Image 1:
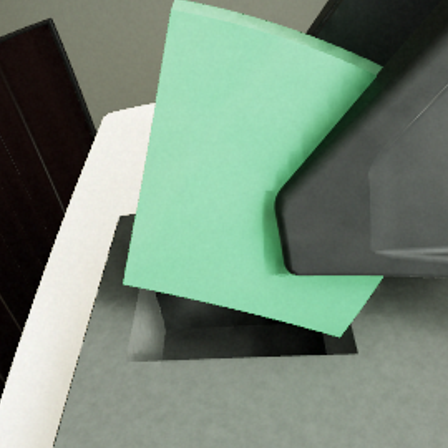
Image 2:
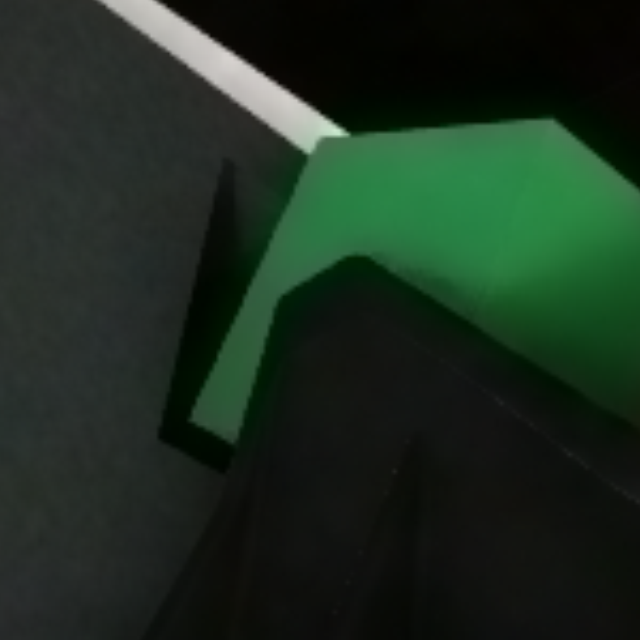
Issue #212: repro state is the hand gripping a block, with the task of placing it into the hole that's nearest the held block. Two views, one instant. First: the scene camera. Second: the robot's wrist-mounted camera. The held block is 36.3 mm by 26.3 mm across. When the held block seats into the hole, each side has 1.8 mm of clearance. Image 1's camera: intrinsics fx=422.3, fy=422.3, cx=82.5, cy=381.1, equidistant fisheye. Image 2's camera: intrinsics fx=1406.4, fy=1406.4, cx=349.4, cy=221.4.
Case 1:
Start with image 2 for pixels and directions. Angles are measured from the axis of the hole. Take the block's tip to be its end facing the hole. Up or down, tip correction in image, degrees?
Down 16°

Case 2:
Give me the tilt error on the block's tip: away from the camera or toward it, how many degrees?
Away from the camera, 17°
